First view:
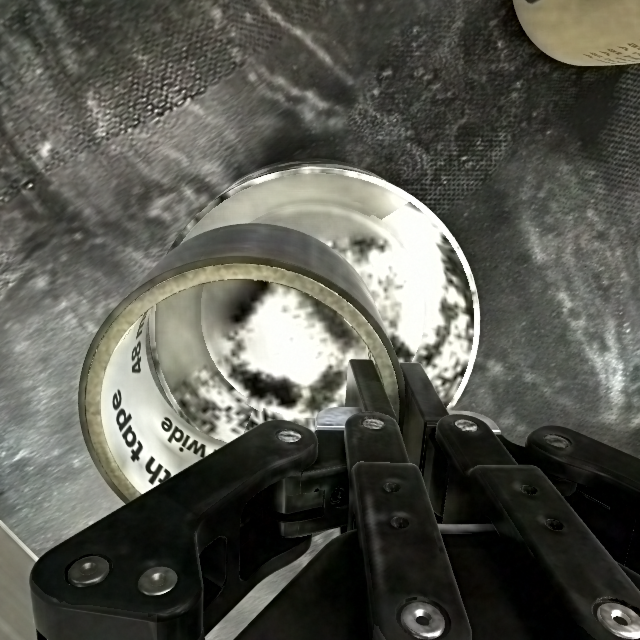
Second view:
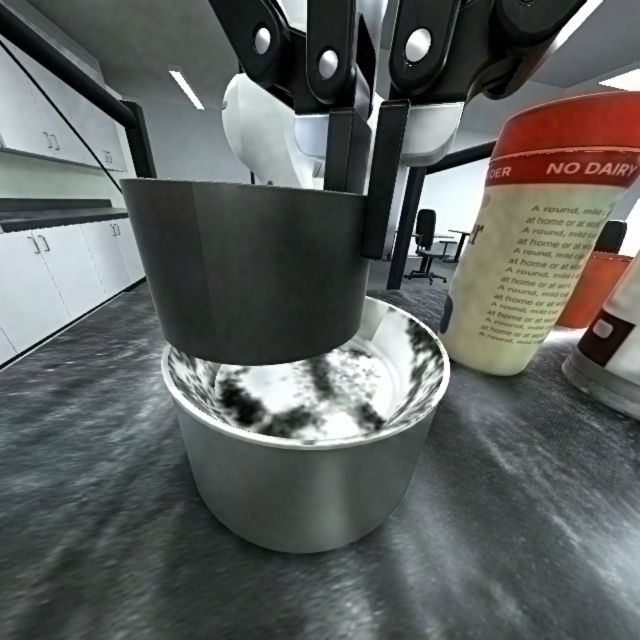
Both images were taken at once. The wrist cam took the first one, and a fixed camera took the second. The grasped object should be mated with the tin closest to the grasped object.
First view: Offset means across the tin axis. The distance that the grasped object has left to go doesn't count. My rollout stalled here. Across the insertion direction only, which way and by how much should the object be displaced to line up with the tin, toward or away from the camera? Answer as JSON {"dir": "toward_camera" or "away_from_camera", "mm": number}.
{"dir": "toward_camera", "mm": 2.5}
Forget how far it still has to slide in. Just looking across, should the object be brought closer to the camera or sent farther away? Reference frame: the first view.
closer
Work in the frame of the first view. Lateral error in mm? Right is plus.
-20.8 mm
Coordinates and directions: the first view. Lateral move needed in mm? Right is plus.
20.8 mm
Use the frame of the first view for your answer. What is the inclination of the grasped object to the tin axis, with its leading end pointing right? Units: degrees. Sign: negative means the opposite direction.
0.4
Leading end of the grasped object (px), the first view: [256, 349]
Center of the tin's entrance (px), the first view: [316, 337]
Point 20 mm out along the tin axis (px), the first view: [318, 358]
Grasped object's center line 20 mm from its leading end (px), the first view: [252, 373]
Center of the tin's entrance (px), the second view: [310, 328]
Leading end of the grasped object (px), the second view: [269, 308]
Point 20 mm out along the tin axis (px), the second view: [312, 287]
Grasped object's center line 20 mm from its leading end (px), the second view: [267, 266]
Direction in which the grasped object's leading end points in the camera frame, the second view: [-0.05, 0.89, 0.45]
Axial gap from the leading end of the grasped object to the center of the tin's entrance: 6.4 mm
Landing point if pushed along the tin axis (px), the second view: [269, 320]
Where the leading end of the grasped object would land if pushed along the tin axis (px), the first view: [257, 343]
